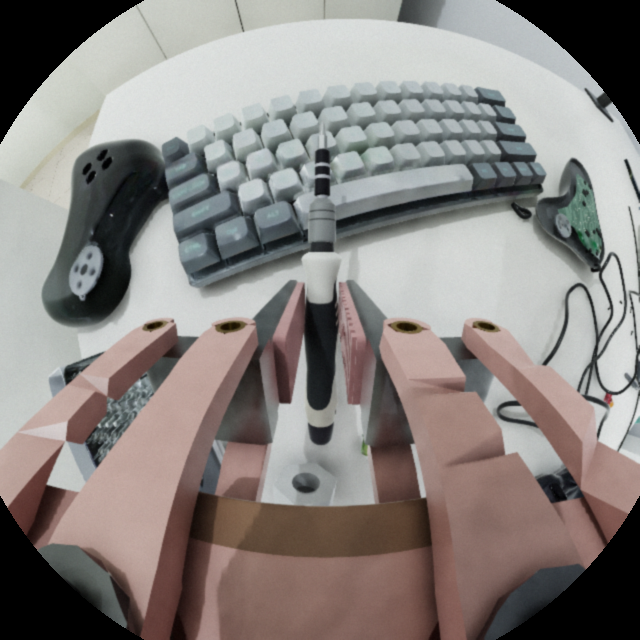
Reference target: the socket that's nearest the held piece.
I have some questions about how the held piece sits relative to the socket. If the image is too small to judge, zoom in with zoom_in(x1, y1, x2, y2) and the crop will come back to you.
zoom_in(230, 340, 410, 520)
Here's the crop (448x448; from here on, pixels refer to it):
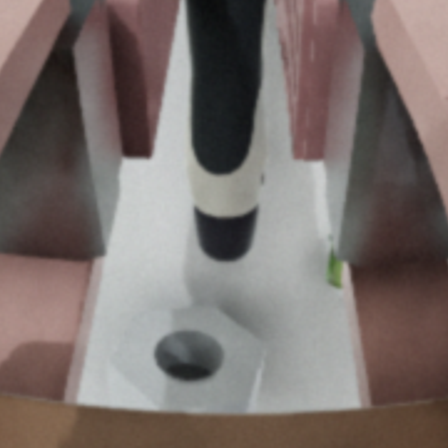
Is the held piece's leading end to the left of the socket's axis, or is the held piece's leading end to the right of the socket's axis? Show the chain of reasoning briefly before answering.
Leading end at (225, 251), socket at (189, 354)
Gap along the axis ≈ 26.2 mm
Pushed straight in, it lands at (216, 332)
Its miss has a component of 25.3 px right
Scale that way ≈ 4.36 px/mm
Offset = 25.3 / 4.36 = 5.8 mm
So: Right
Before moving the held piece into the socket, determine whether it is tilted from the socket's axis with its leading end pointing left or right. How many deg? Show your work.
Leading end at (225, 251)
50 mm back along its center line: (227, 36)
If it were straight, that would be at (247, 35)
The difference has a component of 20.3 px left
At about 5.58 px/mm, that's 20.3 / 5.58 = 3.6 mm
Its back end leans asin(3.6 / 50) = 4° that way, so its leading end points right
So: Right, 4°
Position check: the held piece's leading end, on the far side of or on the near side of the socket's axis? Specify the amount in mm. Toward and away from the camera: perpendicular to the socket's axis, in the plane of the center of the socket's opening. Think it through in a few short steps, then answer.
Leading end at (225, 251), socket at (189, 354)
Gap along the axis ≈ 26.2 mm
Pushed straight in, it lands at (216, 332)
Its miss has a component of 24.9 px to the far side
Scale that way ≈ 3.04 px/mm
Offset = 24.9 / 3.04 = 8.2 mm
So: Far side, 8.2 mm
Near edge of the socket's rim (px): (185, 380)
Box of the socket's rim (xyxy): [154, 330, 223, 380]
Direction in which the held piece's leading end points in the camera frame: [-0.01, 0.97, 0.23]
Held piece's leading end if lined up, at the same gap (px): (195, 273)
